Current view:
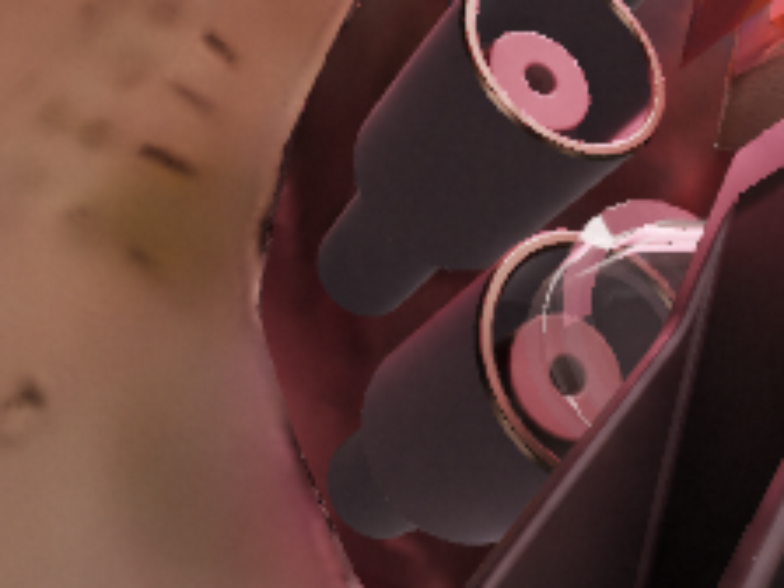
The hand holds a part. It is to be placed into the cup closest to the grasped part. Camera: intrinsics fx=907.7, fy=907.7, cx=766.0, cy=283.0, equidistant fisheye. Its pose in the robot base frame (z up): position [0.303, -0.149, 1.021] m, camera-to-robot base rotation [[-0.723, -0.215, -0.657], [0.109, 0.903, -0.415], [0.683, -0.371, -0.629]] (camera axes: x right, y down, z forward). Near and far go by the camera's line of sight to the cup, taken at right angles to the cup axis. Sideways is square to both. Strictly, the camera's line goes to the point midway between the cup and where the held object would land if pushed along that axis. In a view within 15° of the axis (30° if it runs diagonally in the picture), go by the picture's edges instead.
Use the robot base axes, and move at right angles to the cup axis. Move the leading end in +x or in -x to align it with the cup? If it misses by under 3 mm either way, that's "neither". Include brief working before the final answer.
Move down in the image ≈ 0.0 mm, along [-0.55, 0.83, 0.00]
Move away from the camera ≈ 5.2 mm, along [-0.83, -0.55, 0.00]
x: 0.0 × -0.55 + 5.2 × -0.83 = -4.3 mm
Answer: -x
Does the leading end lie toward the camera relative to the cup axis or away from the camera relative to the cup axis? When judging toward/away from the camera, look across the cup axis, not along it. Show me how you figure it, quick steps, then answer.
Leading end at [608, 353], cup at [602, 356]
Gap along the axis ≈ 7.7 mm
Pushed straight in, it lands at [577, 371]
Its miss has a component of 29.4 px toward the camera
Scale that way ≈ 5.66 px/mm
Offset = 29.4 / 5.66 = 5.2 mm
Answer: toward
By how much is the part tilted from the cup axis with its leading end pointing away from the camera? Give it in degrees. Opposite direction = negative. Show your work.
Leading end at [608, 353]
10 mm back along its center line: [656, 332]
If it were straight, that would be at [655, 326]
The difference has a component of 1.8 px toward the camera
At about 6.0 px/mm, that's 1.8 / 6.0 = 0.3 mm
Its tail end leans asin(0.3 / 10) = 2° that way, so its leading end points away from the camera
Answer: +2
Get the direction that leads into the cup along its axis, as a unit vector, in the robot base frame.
[0.00, 0.00, -1.00]
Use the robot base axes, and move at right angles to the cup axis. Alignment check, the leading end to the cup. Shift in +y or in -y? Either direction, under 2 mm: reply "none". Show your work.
Move down in the image ≈ 0.0 mm, along [-0.55, 0.83, 0.00]
Move away from the camera ≈ 5.2 mm, along [-0.83, -0.55, 0.00]
y: 0.0 × 0.83 + 5.2 × -0.55 = -2.9 mm
Answer: -y
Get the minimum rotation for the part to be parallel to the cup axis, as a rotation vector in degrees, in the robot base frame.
[4, 1, 0]
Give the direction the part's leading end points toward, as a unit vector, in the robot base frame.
[0.01, -0.07, -1.00]
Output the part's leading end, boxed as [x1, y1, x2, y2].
[524, 260, 683, 449]
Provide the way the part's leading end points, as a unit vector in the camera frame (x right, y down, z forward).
[-0.70, 0.30, 0.65]
